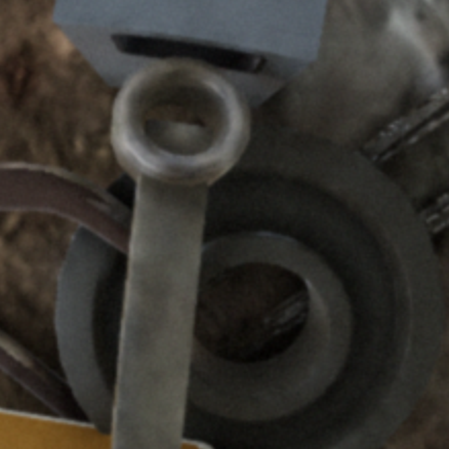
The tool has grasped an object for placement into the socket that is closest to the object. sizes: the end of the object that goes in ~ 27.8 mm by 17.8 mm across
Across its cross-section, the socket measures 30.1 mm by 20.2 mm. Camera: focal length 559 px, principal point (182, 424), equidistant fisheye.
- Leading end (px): (183, 70)
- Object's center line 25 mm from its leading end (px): (173, 175)
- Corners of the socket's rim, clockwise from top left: (116, 34), (263, 57), (251, 73), (125, 53)
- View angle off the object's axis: 62 deg
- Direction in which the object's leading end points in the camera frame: [0.08, -0.99, -0.15]
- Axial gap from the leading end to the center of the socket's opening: 5 mm
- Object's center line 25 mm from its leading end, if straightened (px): (164, 178)
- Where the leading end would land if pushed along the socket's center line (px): (187, 50)
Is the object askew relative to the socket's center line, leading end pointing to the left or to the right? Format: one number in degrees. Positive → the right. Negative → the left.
-4
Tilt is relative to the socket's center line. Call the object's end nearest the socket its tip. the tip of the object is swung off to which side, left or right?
left
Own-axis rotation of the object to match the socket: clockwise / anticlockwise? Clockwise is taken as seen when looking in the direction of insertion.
Anticlockwise
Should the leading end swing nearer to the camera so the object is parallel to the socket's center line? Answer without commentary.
Yes
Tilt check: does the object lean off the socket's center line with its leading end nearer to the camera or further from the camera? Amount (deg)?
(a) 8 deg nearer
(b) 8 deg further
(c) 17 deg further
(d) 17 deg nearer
c
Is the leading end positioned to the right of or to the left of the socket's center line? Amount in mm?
0 mm
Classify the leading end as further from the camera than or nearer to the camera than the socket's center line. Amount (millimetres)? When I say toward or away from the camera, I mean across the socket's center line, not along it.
Hard to tell from this view: probably between 7 mm nearer and 3 mm further. A closer look or another angle would help.
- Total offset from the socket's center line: 3 mm
